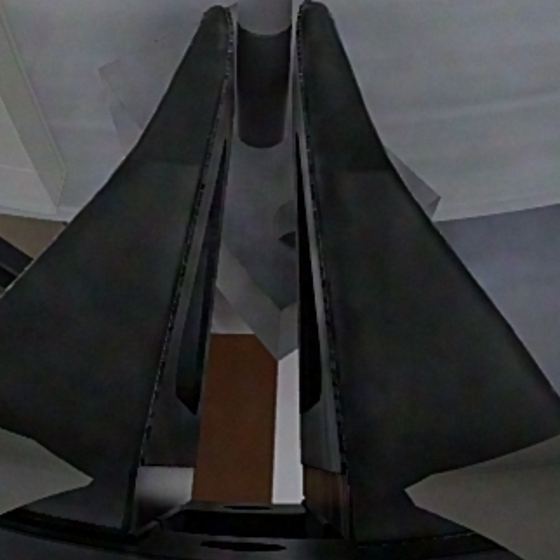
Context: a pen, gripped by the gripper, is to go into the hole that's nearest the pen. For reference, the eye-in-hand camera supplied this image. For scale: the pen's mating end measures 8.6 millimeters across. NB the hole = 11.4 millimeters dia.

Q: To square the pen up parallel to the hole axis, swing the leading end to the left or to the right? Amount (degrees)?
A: Right, 0.8°

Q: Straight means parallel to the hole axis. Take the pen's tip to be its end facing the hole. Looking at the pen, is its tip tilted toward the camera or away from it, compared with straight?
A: toward

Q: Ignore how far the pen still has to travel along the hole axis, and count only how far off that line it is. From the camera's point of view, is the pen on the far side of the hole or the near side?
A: The far side

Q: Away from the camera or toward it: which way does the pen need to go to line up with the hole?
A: toward
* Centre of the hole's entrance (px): (302, 223)
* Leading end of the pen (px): (261, 132)
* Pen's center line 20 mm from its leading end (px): (264, 39)
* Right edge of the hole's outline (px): (333, 224)
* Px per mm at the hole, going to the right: 5.4
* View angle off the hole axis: 24.8°
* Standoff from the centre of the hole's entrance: 20.7 mm
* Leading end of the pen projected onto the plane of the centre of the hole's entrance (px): (262, 187)
